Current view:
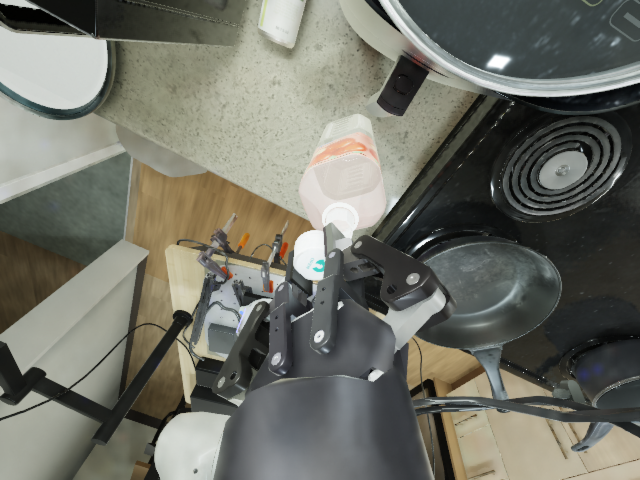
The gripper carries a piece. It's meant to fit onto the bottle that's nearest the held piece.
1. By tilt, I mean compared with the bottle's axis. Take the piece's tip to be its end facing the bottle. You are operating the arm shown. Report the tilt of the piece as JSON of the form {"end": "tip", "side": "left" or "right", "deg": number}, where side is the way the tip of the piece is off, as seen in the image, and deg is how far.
{"end": "tip", "side": "left", "deg": 8}
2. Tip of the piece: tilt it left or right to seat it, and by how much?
Right by 8°
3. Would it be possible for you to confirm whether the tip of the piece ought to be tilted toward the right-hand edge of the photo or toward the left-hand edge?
It ought to be tilted toward the right-hand edge.
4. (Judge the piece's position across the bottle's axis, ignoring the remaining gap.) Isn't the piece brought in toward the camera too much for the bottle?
No
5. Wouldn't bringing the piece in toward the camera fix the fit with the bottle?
Yes
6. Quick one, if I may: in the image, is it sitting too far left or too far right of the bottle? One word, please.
left
